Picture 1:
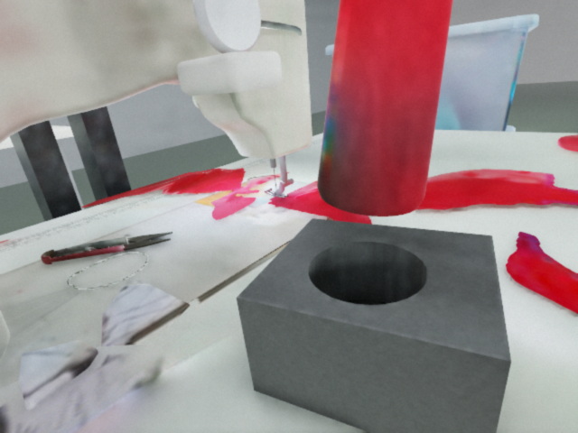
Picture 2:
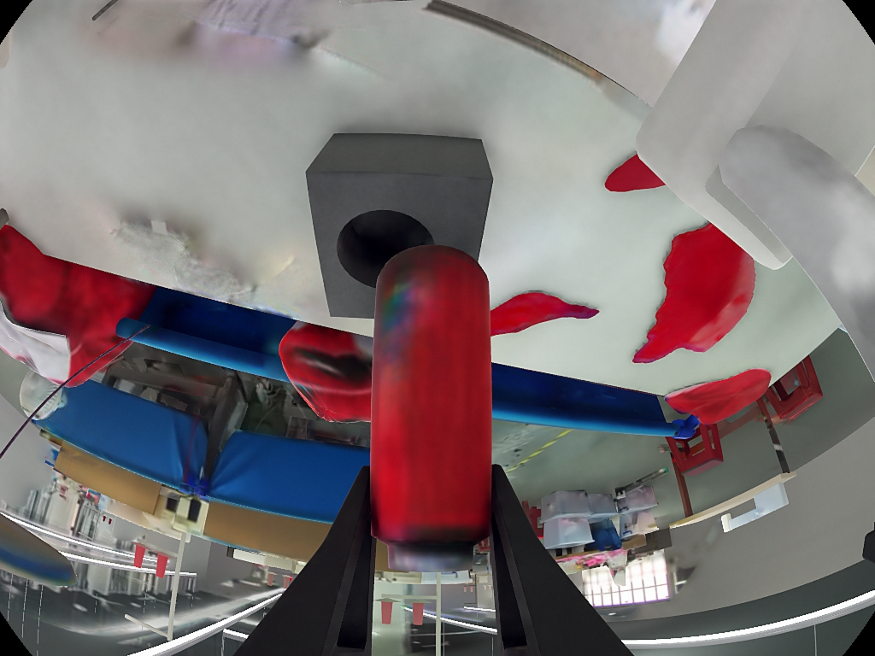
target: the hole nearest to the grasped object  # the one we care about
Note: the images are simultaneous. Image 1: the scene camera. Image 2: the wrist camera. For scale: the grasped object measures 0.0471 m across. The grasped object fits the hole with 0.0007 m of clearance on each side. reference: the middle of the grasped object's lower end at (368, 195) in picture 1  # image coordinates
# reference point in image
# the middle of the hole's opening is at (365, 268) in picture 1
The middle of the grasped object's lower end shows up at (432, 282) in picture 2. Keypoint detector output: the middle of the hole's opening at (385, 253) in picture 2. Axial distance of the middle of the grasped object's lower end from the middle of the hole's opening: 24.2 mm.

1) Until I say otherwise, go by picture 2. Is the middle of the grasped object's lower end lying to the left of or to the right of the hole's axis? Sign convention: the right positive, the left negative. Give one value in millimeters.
22.5
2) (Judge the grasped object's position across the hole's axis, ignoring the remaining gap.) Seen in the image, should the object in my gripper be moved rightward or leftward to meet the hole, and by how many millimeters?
Leftward, 22.5 mm
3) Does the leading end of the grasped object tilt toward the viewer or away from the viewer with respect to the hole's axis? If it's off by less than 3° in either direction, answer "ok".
toward
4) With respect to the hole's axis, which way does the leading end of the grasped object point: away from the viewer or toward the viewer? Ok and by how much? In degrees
7.2° toward
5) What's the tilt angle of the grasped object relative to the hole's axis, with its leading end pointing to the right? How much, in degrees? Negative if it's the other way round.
-1.2
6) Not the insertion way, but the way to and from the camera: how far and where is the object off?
5.5 mm too close to the camera
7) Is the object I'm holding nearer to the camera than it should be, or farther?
It's nearer than it should be.
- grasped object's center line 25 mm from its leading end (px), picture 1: (375, 141)
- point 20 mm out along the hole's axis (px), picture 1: (365, 225)
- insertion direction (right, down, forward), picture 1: [0.10, 0.92, 0.38]
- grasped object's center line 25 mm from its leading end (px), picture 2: (432, 331)
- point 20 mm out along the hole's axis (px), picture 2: (380, 280)
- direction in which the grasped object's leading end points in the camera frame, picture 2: [0.00, -0.83, 0.55]
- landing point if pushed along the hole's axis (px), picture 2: (433, 248)
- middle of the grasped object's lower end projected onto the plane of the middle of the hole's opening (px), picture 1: (368, 242)
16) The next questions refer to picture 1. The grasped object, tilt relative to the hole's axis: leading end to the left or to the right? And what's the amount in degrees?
7.2° left
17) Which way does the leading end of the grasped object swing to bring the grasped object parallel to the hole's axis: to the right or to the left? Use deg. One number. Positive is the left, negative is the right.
-7.2
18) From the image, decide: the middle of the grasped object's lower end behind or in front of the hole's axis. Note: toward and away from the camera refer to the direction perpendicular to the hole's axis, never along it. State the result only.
behind
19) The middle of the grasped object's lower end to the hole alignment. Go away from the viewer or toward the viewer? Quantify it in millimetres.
23.1 mm toward
